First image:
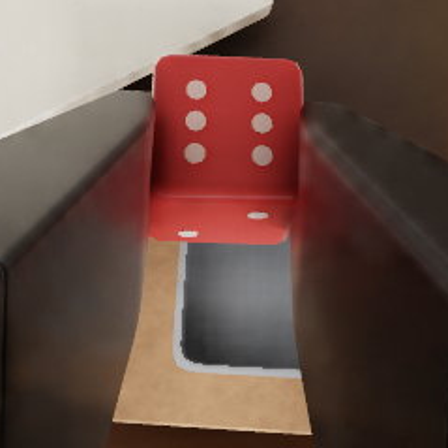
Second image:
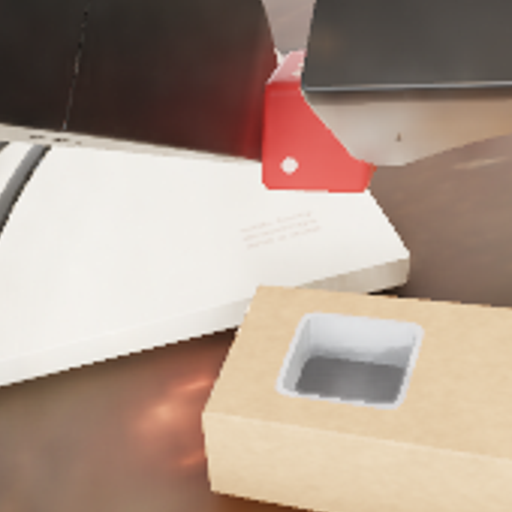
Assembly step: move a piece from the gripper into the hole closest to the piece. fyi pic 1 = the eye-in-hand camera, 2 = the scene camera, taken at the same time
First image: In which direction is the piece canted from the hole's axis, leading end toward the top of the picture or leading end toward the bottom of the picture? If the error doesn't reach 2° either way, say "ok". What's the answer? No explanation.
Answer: down
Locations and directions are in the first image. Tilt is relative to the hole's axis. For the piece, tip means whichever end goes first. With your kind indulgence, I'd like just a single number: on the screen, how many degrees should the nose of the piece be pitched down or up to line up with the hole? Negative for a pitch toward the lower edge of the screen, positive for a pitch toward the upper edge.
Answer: +11°
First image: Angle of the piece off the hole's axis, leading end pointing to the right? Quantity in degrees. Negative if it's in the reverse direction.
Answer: -1
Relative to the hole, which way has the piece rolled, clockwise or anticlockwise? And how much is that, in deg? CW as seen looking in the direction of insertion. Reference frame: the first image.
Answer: 2° anticlockwise
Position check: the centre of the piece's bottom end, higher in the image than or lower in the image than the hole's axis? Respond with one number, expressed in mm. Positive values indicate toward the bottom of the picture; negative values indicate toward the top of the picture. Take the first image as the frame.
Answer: -9.4
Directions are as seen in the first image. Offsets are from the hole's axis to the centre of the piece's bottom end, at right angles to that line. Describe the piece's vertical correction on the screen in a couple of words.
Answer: Move it down
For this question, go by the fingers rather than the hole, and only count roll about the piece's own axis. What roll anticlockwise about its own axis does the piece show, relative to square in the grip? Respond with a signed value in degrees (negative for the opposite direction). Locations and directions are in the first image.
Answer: 2
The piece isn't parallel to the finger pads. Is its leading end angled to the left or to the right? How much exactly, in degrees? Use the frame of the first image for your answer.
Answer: 2° left
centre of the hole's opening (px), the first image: (254, 291)
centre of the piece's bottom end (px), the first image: (217, 176)
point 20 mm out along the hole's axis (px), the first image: (272, 278)
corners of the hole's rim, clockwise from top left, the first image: (189, 213), (325, 223), (322, 372), (178, 362)
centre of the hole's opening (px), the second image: (349, 358)
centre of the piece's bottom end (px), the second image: (322, 173)
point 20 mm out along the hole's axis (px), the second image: (355, 248)
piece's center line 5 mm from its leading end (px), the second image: (324, 136)
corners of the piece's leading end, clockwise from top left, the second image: (282, 151), (384, 154), (367, 198), (258, 193)
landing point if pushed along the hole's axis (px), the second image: (320, 313)
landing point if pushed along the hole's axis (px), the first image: (204, 208)
